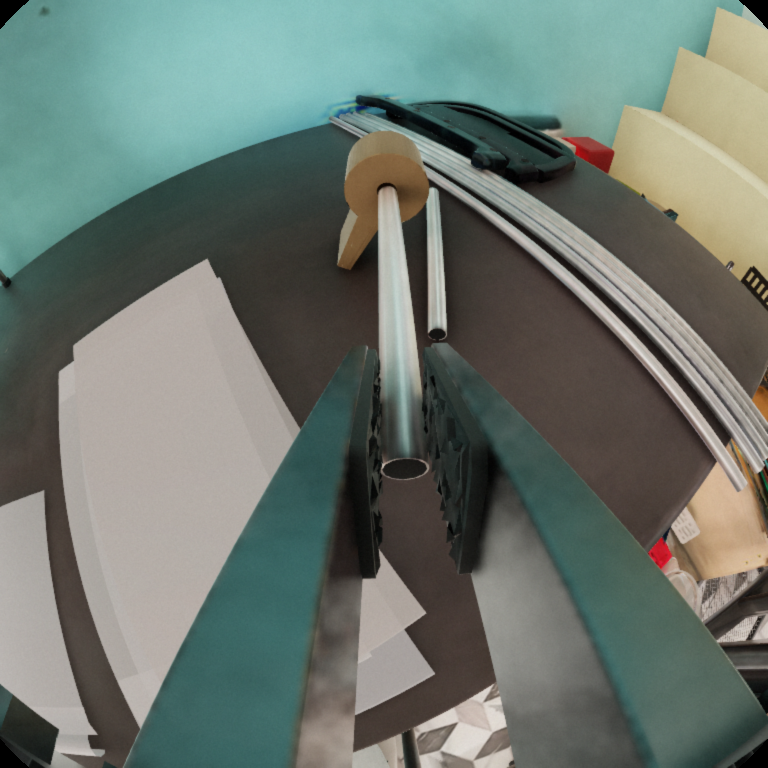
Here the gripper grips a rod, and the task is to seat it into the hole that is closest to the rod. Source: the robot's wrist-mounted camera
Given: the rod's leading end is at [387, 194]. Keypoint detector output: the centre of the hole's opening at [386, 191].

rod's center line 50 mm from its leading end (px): [390, 228]
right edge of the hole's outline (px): [397, 190]
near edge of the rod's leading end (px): [386, 186]
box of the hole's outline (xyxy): [376, 182, 396, 199]
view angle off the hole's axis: 28°
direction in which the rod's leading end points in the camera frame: [-0.02, -0.76, 0.65]
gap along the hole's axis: 4.5 mm
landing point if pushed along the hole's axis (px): [387, 191]
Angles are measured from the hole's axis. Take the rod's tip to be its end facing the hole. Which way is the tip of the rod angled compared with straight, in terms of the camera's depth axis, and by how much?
Away from the camera, 9°
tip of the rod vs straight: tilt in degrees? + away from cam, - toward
+9°
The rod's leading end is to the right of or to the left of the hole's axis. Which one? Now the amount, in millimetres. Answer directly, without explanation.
right, 0.3 mm
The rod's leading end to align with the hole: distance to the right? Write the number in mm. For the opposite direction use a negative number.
-0.3
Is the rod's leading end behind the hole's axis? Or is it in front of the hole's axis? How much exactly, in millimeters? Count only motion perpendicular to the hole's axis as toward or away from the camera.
behind, 0.2 mm
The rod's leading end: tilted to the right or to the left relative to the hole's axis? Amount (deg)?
0°
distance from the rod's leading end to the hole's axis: 0.4 mm
